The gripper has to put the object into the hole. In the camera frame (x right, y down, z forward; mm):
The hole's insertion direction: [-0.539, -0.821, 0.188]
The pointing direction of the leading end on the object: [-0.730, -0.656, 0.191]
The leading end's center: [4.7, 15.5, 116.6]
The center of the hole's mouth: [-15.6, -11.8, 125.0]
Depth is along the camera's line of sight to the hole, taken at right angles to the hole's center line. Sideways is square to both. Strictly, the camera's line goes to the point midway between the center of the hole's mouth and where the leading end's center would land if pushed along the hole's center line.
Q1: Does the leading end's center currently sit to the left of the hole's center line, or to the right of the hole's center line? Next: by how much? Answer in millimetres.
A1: 2 mm right
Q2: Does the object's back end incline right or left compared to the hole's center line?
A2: right
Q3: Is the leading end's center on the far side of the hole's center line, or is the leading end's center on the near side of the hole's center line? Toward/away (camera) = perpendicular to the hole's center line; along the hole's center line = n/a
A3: near side
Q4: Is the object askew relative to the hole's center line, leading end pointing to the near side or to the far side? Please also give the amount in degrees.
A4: 1° to the far side
